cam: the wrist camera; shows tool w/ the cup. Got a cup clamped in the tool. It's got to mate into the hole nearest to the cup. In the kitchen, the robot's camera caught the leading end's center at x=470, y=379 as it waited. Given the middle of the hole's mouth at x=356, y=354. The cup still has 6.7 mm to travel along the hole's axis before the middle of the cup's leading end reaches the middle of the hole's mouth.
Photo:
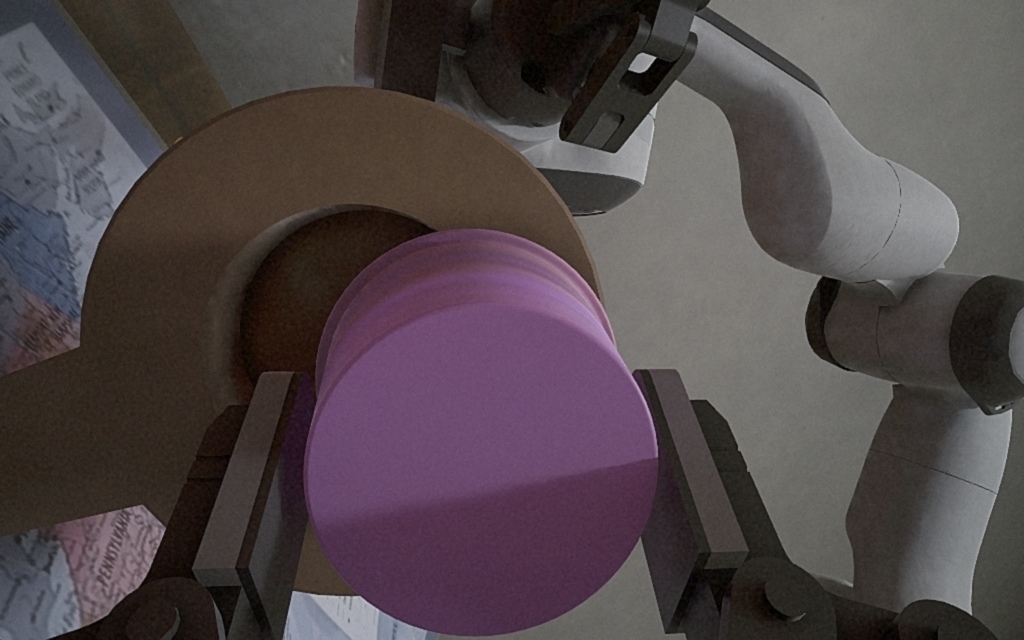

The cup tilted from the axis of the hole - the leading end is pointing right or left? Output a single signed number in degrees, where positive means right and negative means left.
1
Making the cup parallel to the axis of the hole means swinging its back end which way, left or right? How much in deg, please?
right, 1°
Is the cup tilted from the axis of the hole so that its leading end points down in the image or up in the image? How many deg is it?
up, 3°
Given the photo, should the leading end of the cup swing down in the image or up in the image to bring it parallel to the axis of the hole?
down
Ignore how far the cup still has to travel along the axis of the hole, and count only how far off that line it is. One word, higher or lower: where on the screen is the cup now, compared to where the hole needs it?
lower
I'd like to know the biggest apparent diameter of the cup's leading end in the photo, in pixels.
299 px
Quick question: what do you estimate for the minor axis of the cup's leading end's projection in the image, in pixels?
286 px
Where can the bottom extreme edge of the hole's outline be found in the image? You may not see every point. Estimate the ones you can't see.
x=360, y=495
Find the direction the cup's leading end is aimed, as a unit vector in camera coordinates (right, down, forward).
[-0.11, -0.18, 0.98]
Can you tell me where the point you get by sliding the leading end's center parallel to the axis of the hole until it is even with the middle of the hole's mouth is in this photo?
x=469, y=373
